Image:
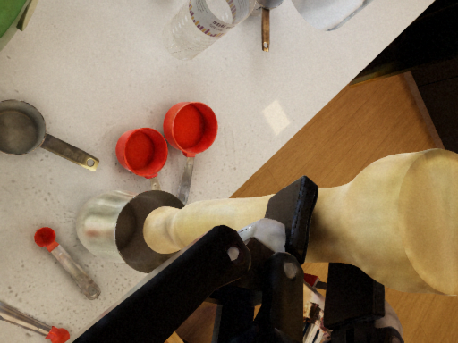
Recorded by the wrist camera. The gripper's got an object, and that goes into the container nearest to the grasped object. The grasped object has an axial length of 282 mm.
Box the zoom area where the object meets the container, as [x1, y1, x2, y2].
[70, 130, 270, 330]
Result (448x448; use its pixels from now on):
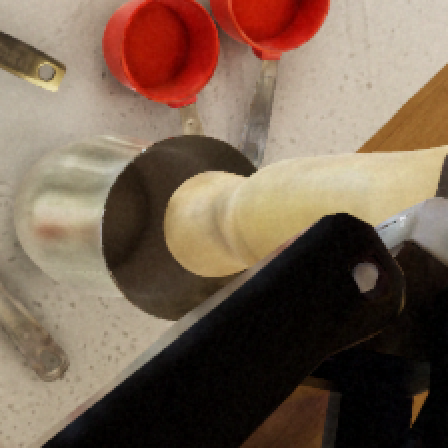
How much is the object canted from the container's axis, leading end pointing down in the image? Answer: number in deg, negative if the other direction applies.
+3
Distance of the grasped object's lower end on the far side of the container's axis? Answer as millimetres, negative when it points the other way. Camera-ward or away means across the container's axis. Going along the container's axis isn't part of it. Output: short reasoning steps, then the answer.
Leading end at (214, 223), container at (191, 227)
Gap along the axis ≈ 26.0 mm
Pushed straight in, it lands at (189, 220)
Its miss has a component of 3.4 px towards the camera
Scale that way ≈ 2.15 px/mm
Offset = 3.4 / 2.15 = 1.6 mm
Answer: -1.6
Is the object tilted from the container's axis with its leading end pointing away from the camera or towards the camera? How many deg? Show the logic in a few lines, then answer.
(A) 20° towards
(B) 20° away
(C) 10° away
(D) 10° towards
If it were straight, the object would be seen about 25° from end-on
It's seen about 15° from end-on
Its back end leans 25 - 15 = 10° towards the camera, so its leading end points away from the camera
Answer: C
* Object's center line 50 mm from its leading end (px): (251, 222)
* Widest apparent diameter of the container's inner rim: 185 px
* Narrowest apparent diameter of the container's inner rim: 167 px
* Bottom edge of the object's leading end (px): (206, 276)
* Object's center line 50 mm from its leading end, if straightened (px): (272, 232)
